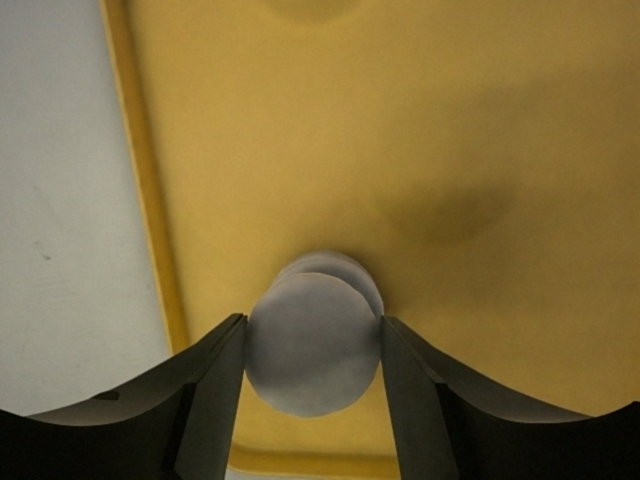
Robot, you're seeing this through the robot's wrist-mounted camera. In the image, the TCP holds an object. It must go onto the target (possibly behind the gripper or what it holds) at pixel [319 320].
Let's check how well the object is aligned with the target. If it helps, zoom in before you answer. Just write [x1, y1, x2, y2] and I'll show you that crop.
[190, 200, 460, 470]
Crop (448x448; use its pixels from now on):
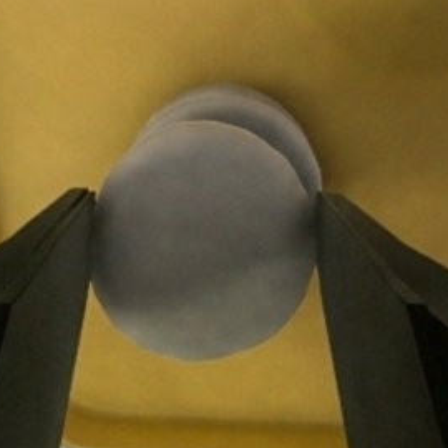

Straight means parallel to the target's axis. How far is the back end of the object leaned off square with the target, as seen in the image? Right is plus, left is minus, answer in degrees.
8°

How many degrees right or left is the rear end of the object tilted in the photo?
8° right.

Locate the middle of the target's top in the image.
(214, 200)

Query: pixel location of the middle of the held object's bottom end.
(201, 236)

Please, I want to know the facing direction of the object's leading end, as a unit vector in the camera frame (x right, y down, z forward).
[-0.06, -0.03, 1.00]

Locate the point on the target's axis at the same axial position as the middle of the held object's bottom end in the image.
(201, 237)

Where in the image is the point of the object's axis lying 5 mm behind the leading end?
(202, 242)

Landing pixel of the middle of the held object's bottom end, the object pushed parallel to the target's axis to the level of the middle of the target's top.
(214, 199)

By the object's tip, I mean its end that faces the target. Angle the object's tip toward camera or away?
toward

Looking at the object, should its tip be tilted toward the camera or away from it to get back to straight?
toward
